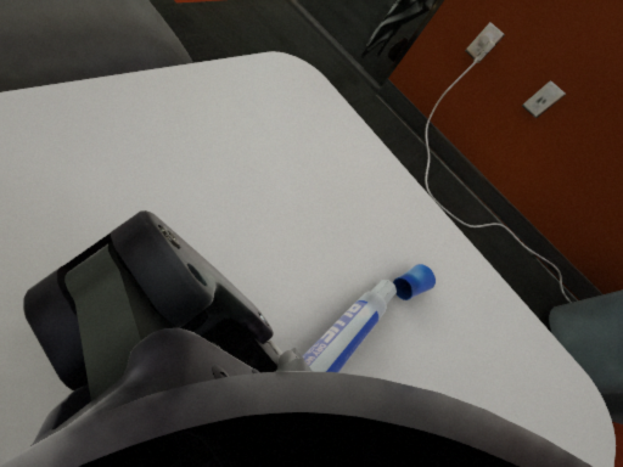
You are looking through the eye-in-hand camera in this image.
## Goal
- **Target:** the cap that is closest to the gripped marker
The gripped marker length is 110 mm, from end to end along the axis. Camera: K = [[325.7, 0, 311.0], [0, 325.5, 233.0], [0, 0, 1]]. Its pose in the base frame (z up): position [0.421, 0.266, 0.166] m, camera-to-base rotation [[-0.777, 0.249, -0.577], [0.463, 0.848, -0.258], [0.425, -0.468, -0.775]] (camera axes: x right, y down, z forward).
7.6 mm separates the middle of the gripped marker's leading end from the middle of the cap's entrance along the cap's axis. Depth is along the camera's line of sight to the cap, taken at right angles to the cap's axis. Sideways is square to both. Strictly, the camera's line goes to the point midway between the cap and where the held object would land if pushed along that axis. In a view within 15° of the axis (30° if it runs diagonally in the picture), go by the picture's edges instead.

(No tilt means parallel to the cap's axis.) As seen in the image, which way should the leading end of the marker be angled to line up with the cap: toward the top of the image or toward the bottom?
bottom

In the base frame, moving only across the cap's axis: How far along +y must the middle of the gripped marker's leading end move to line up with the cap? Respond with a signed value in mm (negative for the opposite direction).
5

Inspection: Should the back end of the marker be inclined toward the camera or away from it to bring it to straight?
The back end should be inclined 9° away from the camera.

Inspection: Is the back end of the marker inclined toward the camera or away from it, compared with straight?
The back end is inclined 9° toward the camera.

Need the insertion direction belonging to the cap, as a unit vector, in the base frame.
[-1.00, 0.00, 0.00]

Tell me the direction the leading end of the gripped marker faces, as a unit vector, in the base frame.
[-0.96, -0.21, -0.15]

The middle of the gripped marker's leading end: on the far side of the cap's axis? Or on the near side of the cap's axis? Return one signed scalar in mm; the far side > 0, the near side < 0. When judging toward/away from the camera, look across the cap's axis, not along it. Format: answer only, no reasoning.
4

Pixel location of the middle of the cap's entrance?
(402, 288)

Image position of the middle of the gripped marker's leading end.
(387, 288)

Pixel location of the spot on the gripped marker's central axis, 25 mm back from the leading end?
(369, 308)

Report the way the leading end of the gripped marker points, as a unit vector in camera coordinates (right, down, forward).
[0.59, -0.35, 0.73]

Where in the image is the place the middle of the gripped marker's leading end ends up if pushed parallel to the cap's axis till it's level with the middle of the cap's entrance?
(394, 284)

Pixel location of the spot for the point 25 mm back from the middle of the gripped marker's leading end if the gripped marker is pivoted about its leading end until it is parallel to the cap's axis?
(360, 302)
